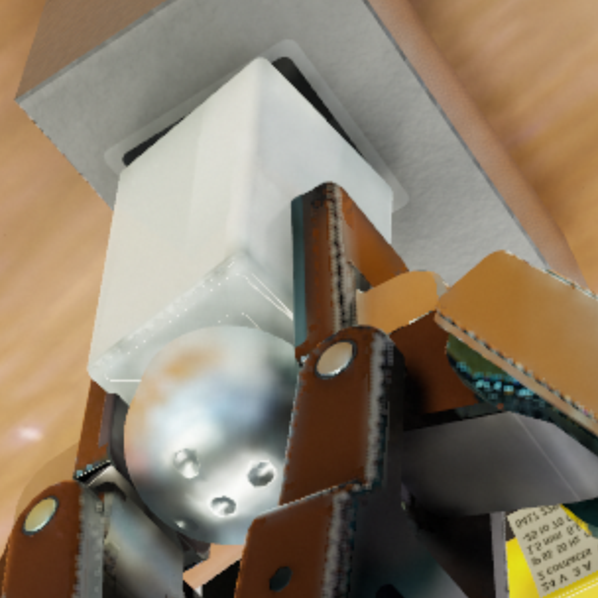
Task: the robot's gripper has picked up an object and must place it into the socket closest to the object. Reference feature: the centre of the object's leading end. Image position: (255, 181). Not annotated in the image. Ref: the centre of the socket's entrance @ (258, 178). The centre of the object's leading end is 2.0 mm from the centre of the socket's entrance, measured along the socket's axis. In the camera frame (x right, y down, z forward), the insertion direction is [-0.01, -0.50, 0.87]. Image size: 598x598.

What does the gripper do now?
Swing the object's rear end 4 degrees to the right and 5 degrees further from the camera, pivoting on its leading end. Roll it 9 degrees clockwise, as seen from its rear end. Shift the object 0.6 mm further from the camera. Then guide it straight in.
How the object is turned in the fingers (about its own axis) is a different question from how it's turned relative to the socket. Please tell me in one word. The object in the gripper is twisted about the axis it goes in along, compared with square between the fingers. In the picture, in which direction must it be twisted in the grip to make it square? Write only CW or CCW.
CW
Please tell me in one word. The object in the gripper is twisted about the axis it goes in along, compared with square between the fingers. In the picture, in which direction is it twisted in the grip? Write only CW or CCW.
CCW
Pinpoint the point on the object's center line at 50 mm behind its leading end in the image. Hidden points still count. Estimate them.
(237, 351)
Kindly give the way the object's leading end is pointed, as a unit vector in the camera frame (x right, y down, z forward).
[0.07, -0.43, 0.90]
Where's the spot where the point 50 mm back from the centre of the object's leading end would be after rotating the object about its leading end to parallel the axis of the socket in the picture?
(267, 374)
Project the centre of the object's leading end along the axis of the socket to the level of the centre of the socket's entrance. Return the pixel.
(255, 175)
